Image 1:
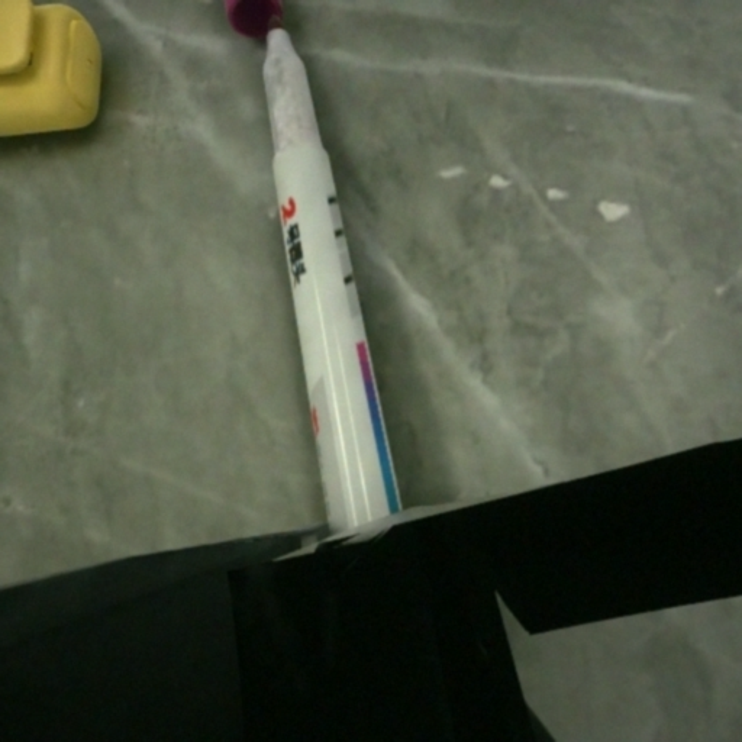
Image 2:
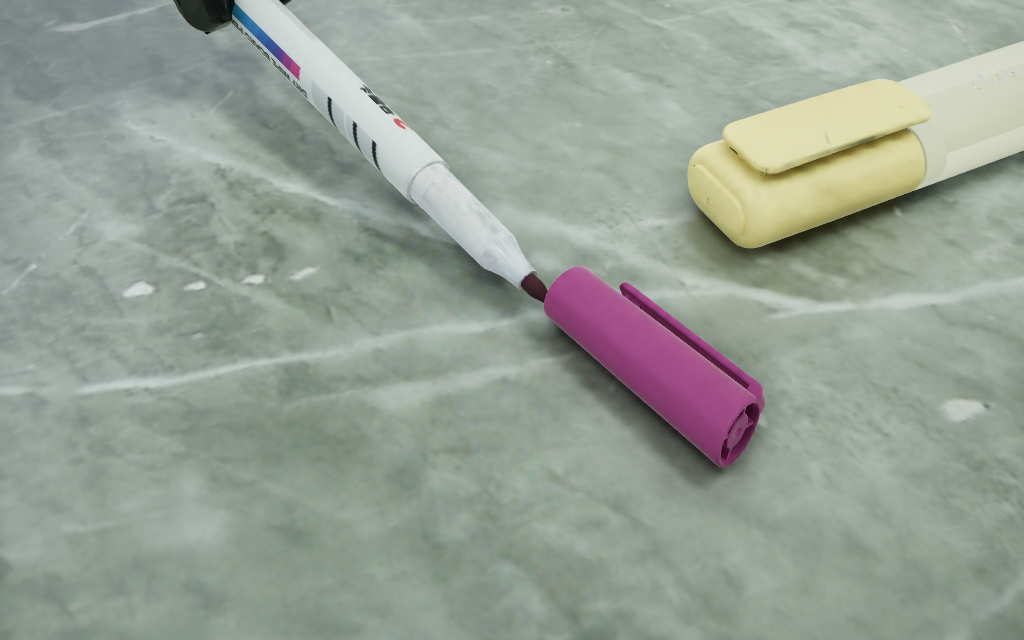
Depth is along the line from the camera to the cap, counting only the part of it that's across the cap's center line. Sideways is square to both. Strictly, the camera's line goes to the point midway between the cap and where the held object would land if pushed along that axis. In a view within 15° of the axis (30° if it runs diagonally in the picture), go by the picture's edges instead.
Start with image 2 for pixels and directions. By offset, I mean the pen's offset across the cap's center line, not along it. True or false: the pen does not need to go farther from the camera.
False
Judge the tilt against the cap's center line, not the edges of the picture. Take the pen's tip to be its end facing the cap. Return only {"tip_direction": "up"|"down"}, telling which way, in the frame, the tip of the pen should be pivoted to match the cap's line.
{"tip_direction": "up"}
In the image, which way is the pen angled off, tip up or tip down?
Tip down
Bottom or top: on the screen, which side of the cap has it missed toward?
bottom
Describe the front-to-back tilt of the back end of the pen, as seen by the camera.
Leaning toward the camera
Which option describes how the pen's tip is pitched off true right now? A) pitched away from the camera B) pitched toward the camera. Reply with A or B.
A
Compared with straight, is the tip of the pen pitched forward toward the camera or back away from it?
The tip is pitched back away from the camera.
